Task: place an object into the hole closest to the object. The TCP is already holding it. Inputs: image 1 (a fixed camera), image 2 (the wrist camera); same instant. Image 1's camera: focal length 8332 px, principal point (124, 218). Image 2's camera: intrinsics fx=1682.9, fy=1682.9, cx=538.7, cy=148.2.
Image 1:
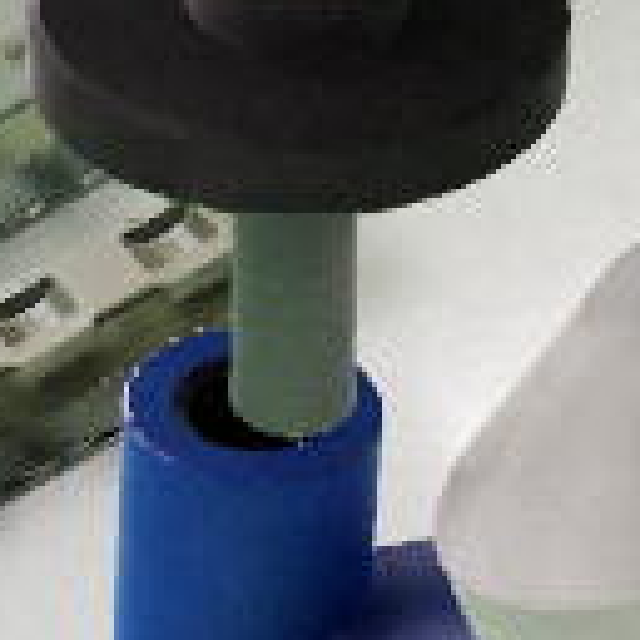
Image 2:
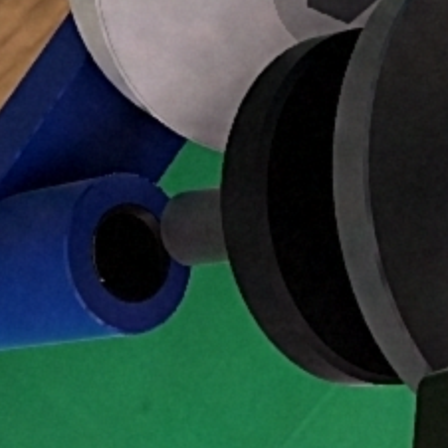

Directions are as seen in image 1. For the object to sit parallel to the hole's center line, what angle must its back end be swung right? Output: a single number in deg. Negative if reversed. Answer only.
1

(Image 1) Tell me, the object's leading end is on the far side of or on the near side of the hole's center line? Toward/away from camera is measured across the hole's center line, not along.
near side

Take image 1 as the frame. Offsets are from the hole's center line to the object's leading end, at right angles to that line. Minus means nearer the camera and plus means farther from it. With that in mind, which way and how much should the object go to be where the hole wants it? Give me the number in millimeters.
+4.7 mm

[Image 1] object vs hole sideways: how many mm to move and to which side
2.5 mm, left

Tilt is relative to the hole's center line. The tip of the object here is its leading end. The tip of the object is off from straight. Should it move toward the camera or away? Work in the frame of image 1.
away

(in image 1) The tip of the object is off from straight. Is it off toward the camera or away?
toward

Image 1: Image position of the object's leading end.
(293, 410)

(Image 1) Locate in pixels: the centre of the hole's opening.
(254, 405)

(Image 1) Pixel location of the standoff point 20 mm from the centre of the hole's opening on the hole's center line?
(261, 150)

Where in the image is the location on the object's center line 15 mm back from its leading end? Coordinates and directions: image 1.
(295, 213)

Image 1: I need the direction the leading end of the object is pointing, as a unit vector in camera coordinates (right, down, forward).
[0.00, 0.84, 0.54]

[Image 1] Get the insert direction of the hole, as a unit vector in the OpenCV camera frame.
[-0.01, 0.82, 0.57]

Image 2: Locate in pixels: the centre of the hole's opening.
(131, 252)

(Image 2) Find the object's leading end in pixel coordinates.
(185, 229)

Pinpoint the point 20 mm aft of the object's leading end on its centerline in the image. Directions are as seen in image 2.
(315, 213)

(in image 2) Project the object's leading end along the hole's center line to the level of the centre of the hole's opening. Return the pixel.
(166, 231)

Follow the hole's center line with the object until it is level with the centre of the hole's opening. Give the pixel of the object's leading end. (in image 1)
(292, 449)

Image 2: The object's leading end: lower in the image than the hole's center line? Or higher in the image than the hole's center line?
higher

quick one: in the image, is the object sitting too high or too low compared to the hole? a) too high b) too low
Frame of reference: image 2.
a
